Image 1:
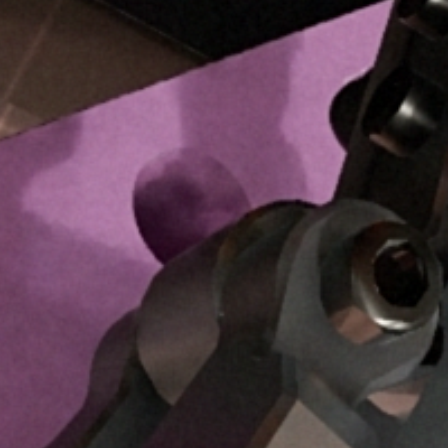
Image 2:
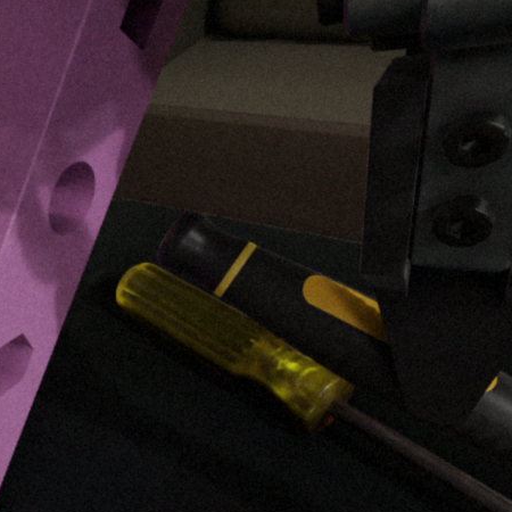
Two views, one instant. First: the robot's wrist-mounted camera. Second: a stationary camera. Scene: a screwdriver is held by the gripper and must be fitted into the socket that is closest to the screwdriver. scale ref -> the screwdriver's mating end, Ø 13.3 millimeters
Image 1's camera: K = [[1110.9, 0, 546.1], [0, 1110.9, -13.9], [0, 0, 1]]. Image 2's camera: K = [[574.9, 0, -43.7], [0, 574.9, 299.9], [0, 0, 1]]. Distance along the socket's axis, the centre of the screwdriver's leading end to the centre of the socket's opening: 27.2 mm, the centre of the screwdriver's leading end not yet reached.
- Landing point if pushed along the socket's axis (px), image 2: (63, 199)
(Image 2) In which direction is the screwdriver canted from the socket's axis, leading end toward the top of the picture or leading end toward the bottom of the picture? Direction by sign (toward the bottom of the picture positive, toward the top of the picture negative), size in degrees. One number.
-12
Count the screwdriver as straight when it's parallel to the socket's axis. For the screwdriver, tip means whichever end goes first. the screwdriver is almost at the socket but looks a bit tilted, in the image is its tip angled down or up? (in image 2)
its tip is angled up.
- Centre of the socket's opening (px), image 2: (72, 199)
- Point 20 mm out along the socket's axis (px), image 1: (302, 147)
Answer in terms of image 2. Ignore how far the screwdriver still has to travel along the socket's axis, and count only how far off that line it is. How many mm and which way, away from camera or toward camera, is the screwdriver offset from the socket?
3.9 mm toward the camera.
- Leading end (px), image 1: (364, 147)
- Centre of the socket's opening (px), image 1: (196, 213)
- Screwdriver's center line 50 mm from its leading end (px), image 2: (426, 377)
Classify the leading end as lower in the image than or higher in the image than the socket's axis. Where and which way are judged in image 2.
Lower
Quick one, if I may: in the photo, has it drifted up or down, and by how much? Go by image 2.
Down, 0.7 mm
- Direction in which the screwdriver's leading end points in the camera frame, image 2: [-0.77, -0.54, 0.35]
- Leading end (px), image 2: (169, 233)
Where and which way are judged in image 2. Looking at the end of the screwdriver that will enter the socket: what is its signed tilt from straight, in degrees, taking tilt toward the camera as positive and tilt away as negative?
16°
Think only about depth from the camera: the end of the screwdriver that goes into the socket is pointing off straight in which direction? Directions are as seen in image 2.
Toward the camera
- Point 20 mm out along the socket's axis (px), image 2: (147, 222)
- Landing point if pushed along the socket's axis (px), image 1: (216, 237)
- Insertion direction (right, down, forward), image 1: [-0.76, 0.48, 0.44]
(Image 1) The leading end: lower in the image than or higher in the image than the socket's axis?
Lower
